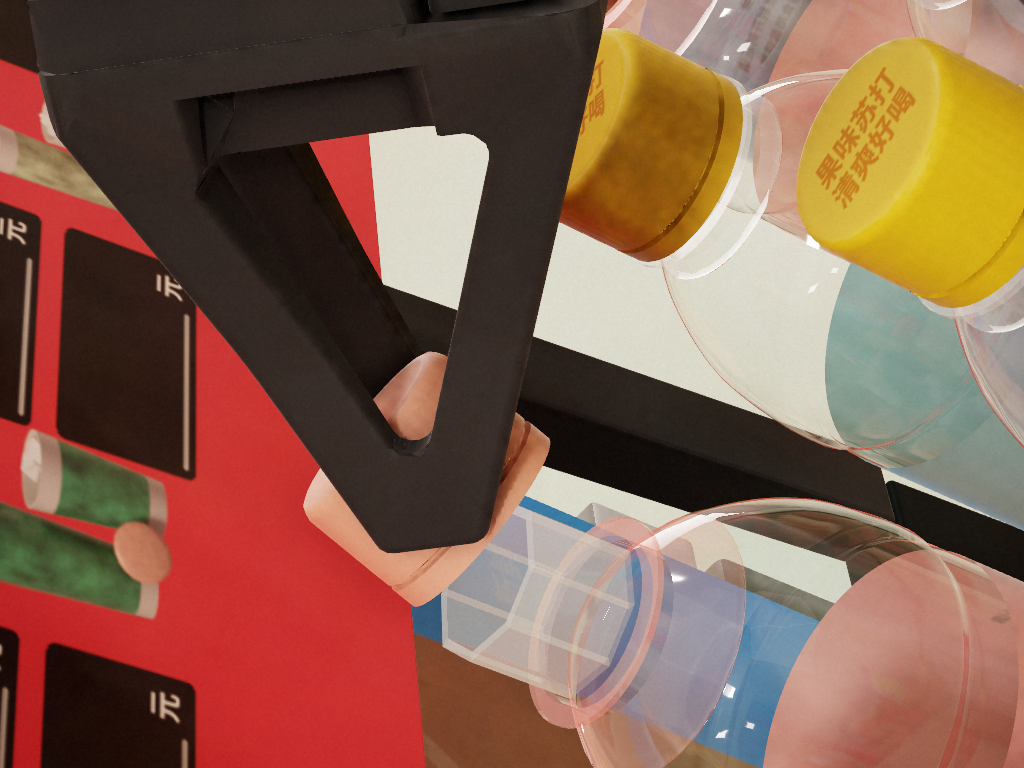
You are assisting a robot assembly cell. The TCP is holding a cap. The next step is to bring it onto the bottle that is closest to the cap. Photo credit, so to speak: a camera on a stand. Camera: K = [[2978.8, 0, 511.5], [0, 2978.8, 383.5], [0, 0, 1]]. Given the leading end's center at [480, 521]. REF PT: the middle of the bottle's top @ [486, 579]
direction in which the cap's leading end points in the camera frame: [0.76, 0.63, 0.17]
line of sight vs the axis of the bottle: 62 degrees
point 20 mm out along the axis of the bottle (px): [366, 533]
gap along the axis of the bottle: 8.0 mm
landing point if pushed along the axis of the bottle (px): [527, 540]
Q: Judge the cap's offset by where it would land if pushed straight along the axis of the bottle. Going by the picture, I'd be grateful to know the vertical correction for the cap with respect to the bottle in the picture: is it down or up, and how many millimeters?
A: Down, 7.3 mm
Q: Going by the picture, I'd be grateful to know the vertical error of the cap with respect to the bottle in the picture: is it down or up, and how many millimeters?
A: Up, 7.3 mm
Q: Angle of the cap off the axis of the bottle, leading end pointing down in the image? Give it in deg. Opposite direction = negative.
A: 17
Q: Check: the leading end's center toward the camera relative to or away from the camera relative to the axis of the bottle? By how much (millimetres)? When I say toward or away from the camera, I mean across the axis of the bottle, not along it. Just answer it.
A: toward, 7.0 mm
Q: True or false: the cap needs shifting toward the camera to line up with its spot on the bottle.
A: False
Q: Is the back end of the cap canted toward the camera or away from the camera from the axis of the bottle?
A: away
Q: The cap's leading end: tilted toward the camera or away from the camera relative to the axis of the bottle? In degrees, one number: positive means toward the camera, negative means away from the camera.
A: 16
